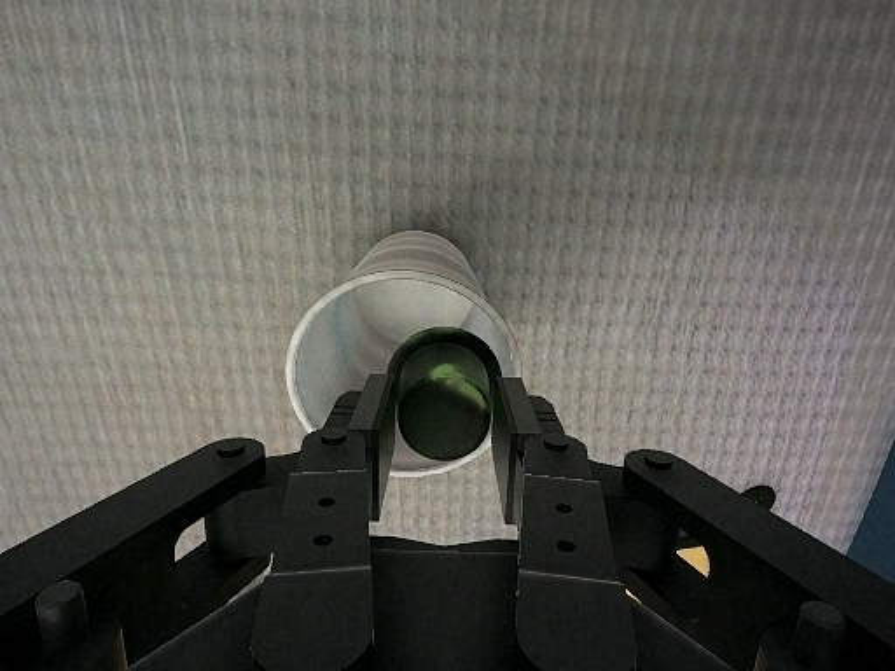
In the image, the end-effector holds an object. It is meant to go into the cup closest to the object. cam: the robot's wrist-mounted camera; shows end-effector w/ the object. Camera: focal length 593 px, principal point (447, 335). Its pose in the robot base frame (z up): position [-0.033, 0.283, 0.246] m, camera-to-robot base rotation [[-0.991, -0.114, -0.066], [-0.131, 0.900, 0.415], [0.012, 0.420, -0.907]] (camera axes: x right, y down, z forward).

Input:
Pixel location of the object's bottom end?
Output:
(444, 382)
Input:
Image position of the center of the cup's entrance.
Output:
(403, 383)
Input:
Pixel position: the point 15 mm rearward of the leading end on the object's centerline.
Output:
(444, 400)
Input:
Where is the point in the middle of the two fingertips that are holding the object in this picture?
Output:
(444, 419)
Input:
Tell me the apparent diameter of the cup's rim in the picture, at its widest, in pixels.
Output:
220
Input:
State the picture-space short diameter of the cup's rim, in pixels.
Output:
191
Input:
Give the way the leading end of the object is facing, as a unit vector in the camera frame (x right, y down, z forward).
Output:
[-0.01, -0.26, 0.96]
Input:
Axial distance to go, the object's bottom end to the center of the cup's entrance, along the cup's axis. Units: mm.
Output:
8 mm
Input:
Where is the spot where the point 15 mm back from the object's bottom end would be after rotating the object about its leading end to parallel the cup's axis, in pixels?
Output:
(444, 409)
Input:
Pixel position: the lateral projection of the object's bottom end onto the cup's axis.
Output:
(402, 397)
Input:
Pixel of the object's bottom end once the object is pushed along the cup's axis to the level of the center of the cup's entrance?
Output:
(443, 368)
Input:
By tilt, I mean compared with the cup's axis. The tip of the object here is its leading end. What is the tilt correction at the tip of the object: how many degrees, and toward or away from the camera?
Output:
10° toward the camera
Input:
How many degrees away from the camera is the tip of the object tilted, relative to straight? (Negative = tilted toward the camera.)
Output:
10°
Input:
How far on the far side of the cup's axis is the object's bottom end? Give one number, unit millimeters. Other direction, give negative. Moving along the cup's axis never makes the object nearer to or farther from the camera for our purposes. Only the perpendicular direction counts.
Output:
-6
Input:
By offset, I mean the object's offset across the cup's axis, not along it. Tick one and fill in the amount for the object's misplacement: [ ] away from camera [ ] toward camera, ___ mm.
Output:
Toward camera, 6 mm
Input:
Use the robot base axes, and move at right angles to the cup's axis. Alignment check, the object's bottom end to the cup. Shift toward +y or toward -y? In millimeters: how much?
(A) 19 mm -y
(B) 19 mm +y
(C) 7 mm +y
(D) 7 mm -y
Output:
C
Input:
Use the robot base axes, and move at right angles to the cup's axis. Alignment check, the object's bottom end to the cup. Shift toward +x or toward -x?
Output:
+x
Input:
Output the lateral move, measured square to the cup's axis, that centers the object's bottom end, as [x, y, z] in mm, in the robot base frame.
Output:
[11.7, 6.7, 0.0]
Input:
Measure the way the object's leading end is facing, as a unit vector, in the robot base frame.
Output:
[-0.03, 0.17, -0.99]
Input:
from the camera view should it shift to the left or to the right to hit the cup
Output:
to the left
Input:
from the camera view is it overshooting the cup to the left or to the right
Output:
to the right
